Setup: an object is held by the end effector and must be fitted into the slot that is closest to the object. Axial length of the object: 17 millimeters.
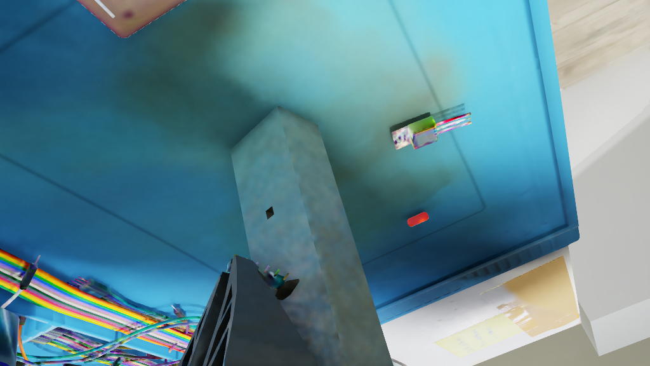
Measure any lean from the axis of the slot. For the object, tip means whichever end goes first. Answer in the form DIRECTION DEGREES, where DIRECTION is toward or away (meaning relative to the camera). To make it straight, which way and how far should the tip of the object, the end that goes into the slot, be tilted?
away 14

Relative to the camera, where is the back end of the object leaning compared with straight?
Away from the camera

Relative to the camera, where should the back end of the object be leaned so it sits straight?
Toward the camera

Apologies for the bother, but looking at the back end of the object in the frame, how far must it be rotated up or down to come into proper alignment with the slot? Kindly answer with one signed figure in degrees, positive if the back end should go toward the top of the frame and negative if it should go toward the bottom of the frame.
-8°

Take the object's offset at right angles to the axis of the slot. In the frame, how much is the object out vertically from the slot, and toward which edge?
1.5 mm, toward the top edge

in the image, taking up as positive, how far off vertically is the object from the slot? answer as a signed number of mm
+1.5 mm

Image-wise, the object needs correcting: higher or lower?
Lower
